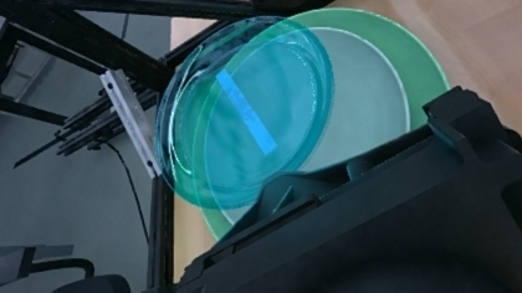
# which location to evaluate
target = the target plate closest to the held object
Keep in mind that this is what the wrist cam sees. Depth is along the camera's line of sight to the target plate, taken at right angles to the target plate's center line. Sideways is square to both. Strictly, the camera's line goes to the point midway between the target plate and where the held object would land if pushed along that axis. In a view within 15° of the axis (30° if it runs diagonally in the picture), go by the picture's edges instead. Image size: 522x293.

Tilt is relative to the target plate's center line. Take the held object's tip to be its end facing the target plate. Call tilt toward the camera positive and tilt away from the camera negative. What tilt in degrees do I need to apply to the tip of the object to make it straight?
+3°

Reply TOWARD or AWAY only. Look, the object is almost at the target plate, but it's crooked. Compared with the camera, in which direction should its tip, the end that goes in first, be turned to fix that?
TOWARD

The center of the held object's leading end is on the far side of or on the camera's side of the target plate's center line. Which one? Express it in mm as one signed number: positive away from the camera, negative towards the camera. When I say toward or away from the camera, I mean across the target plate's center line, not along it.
17.0

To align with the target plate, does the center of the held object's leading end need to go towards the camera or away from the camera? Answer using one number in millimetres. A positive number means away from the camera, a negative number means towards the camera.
-17.0

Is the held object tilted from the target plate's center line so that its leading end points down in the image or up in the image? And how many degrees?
down, 3°

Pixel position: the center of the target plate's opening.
[287, 122]

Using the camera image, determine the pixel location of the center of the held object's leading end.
[243, 105]

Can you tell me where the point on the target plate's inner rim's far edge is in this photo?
[226, 85]

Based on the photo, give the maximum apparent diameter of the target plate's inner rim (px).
221 px

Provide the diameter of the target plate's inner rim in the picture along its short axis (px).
189 px

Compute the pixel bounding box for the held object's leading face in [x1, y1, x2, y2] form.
[180, 40, 319, 188]

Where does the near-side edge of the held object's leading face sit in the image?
[304, 146]

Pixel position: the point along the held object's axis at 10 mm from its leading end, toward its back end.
[236, 101]

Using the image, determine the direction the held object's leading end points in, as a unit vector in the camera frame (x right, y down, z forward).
[0.41, 0.41, 0.81]

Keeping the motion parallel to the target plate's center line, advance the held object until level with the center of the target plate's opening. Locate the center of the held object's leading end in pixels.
[269, 122]
